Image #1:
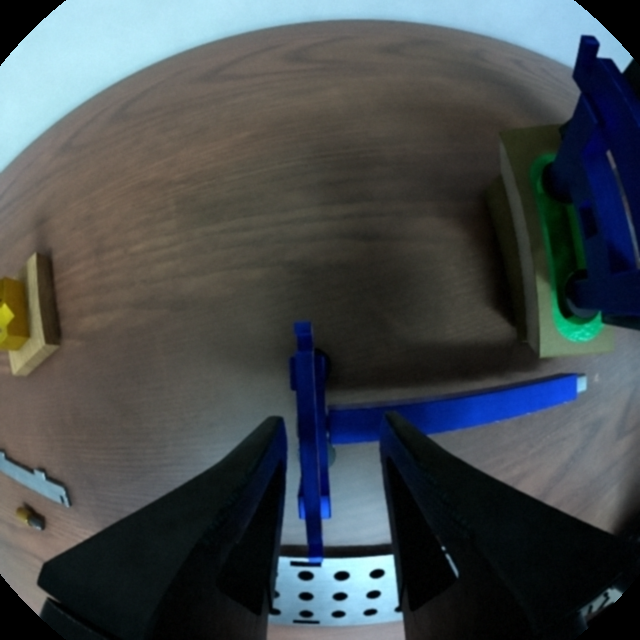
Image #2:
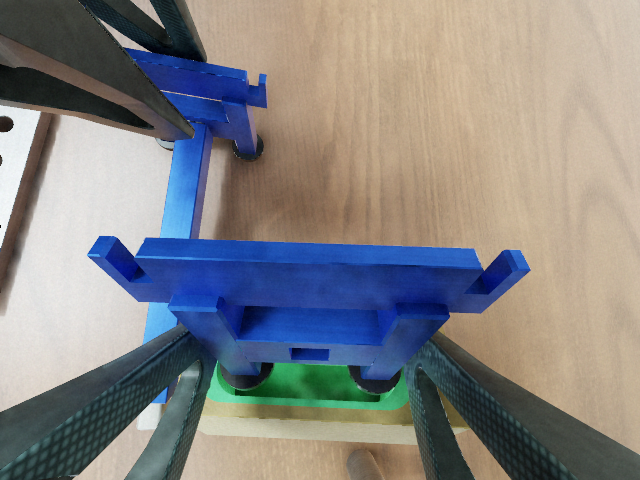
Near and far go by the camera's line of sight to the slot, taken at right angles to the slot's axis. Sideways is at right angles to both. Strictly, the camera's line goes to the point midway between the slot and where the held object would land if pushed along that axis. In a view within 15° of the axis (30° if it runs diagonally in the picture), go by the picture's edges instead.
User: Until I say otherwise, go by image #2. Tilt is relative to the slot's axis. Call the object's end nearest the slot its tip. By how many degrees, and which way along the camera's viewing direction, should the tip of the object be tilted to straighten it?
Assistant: 3° toward the camera
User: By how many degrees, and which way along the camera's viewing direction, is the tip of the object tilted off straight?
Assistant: 3° away from the camera
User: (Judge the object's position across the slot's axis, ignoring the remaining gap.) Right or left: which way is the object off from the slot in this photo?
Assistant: It's off to the right.
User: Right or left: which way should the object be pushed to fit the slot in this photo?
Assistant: It should be pushed to the left.
